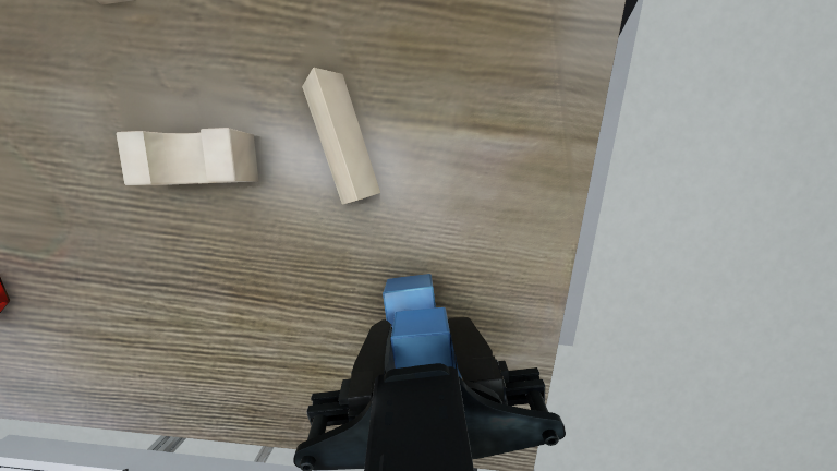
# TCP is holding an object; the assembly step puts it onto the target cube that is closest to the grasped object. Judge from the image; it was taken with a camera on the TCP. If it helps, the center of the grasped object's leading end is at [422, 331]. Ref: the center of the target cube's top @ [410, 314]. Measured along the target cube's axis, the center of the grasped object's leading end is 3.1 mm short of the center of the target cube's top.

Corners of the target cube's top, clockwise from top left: [381, 292], [433, 286], [439, 335], [389, 341]
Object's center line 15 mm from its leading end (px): [422, 344]
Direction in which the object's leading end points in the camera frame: [0.00, -0.22, 0.98]
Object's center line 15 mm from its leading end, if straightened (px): [422, 343]
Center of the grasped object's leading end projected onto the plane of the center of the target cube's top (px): [422, 328]
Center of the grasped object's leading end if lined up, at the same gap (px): [410, 316]
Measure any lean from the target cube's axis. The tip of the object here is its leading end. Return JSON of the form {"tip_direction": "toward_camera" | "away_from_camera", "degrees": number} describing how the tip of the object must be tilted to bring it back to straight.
{"tip_direction": "away_from_camera", "degrees": 4}
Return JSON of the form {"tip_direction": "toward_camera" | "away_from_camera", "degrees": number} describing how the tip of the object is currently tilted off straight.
{"tip_direction": "toward_camera", "degrees": 4}
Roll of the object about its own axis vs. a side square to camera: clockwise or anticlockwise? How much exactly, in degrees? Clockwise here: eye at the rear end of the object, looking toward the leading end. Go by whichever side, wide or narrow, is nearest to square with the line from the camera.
5 degrees anticlockwise
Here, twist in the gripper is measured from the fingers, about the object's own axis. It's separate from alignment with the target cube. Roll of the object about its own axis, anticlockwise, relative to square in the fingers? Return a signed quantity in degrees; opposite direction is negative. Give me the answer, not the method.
-1
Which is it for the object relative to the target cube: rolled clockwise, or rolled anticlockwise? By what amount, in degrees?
1 degree clockwise
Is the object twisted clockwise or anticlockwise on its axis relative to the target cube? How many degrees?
1 degree clockwise
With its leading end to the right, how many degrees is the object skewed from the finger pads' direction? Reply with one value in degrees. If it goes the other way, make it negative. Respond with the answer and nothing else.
0
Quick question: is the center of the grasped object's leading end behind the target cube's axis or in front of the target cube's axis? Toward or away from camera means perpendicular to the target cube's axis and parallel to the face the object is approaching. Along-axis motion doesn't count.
Behind
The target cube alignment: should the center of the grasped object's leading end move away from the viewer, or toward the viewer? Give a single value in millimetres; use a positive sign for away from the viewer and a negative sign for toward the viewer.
-9.0
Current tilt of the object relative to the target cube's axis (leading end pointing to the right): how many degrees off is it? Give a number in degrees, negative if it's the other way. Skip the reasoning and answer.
0
